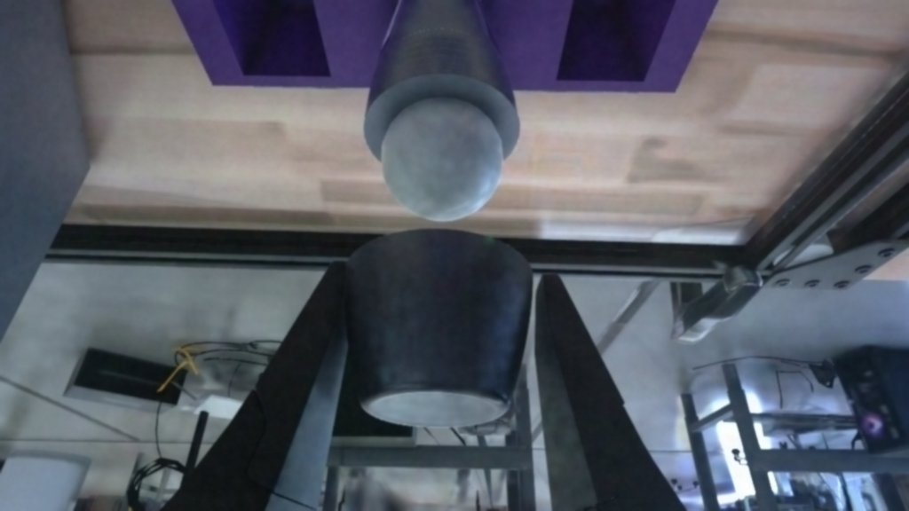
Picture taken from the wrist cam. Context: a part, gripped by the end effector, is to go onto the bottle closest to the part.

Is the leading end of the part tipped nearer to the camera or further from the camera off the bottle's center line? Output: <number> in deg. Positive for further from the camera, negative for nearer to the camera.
0

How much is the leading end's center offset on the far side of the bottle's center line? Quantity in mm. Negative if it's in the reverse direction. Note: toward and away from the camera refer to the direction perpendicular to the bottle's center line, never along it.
1.6

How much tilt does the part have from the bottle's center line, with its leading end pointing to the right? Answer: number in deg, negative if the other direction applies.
0
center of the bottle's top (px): [441, 208]
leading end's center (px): [439, 280]
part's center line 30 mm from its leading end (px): [434, 405]
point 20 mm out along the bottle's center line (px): [438, 275]
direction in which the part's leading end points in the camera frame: [0.02, -0.85, 0.52]
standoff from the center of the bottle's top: 20.6 mm
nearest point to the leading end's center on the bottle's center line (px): [438, 277]
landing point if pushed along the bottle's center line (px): [441, 212]
